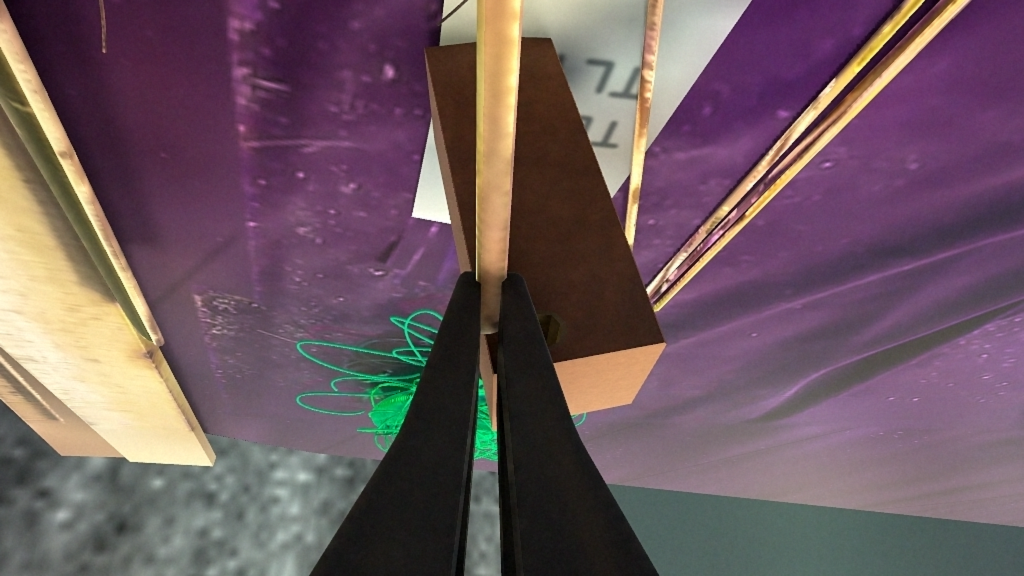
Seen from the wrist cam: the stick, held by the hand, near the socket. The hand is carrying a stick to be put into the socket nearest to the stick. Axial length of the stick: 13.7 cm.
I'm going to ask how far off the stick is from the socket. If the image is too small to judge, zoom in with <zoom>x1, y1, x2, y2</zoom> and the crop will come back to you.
<zoom>380, 180, 650, 450</zoom>
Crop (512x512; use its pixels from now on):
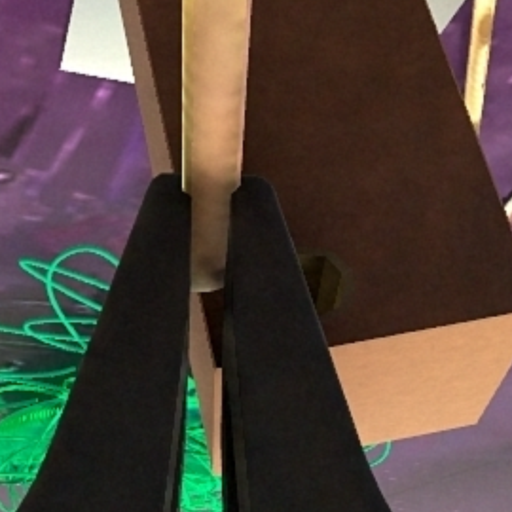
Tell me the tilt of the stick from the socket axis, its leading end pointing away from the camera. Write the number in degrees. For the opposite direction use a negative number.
0.5
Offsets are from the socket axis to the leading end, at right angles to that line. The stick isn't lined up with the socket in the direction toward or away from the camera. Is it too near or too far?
Too near
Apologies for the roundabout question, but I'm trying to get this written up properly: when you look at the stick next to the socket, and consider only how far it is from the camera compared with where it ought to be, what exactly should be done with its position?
Move it farther from the camera
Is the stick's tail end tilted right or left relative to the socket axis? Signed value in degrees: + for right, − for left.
0.8
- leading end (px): x=208, y=278
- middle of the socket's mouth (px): x=295, y=287
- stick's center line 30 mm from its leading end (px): x=214, y=94
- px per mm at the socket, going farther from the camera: 9.1
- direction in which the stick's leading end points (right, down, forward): [-0.05, 0.50, 0.87]
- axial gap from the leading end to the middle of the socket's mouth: 4 mm
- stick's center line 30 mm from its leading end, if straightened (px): x=208, y=91
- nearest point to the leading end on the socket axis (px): x=298, y=270
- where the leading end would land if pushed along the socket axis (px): x=208, y=295
